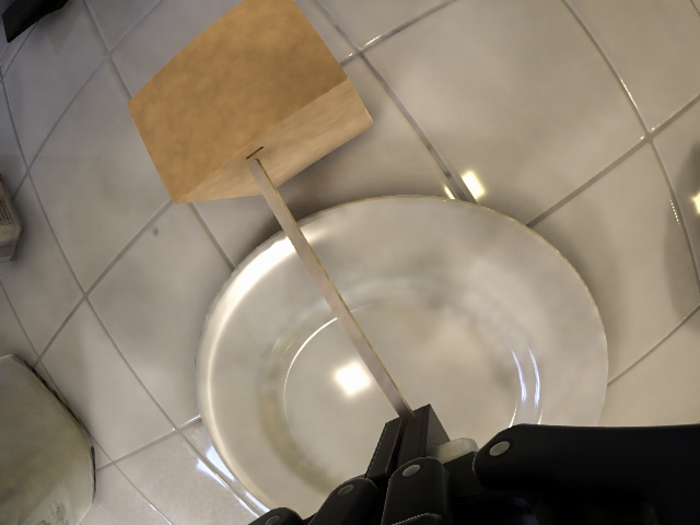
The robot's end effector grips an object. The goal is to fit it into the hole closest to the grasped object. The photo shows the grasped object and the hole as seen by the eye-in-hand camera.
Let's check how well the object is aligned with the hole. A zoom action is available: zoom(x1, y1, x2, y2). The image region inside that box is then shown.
zoom(220, 140, 330, 250)
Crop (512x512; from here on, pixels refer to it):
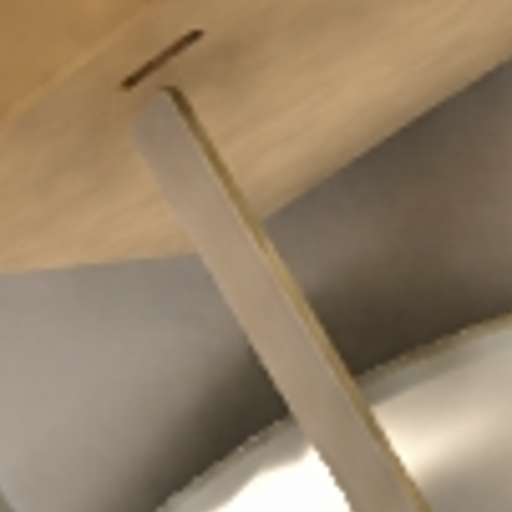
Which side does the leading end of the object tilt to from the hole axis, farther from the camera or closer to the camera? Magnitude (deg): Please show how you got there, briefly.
If it were straight, the object would be seen about 74° from end-on
It's seen about 68° from end-on
Its back end leans 74 - 68 = 6° closer to the camera, so its leading end points farther from the camera
=> 6 deg farther
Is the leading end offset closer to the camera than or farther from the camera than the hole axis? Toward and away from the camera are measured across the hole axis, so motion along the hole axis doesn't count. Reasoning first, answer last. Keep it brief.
Leading end at (151, 106), hole at (159, 60)
Gap along the axis ≈ 0.9 mm
Pushed straight in, it lands at (145, 95)
Its miss has a component of 22.7 px farther from the camera
Scale that way ≈ 4.39 px/mm
Offset = 22.7 / 4.39 = 5.2 mm
=> farther
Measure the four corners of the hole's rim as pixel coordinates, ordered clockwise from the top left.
(112, 88), (193, 29), (207, 32), (127, 90)
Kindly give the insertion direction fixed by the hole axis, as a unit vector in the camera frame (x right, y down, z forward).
[-0.51, -0.85, -0.11]
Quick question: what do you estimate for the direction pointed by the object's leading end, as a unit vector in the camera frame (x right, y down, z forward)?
[-0.52, -0.86, 0.01]
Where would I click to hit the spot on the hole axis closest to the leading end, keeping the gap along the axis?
(166, 72)
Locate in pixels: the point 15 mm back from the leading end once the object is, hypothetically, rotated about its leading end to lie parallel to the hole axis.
(265, 300)
